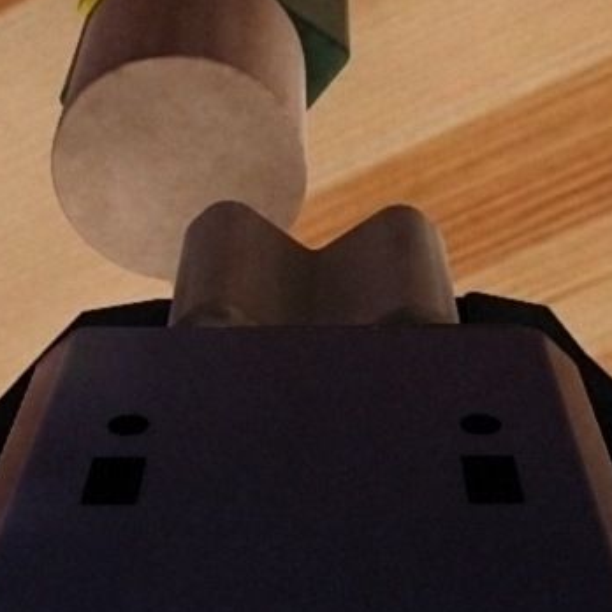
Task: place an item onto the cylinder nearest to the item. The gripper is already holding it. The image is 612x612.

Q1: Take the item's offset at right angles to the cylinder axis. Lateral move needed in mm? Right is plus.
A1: -15.2 mm
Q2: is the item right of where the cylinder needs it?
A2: yes
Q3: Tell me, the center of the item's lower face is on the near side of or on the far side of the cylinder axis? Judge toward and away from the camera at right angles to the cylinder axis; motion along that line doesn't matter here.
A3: Far side
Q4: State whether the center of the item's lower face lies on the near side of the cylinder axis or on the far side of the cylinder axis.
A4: Far side
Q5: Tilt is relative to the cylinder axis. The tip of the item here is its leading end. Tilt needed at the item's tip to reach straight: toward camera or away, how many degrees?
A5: Toward, 7°
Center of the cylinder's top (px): (179, 174)
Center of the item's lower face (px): (311, 320)
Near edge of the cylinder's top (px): (185, 54)
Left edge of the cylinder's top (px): (48, 163)
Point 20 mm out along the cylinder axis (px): (164, 267)
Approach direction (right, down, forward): [-0.01, -0.51, 0.86]
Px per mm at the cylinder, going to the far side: 8.0
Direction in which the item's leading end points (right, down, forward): [-0.02, -0.41, 0.91]
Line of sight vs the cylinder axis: 28 degrees
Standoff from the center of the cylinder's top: 21.8 mm
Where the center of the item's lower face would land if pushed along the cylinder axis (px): (312, 215)
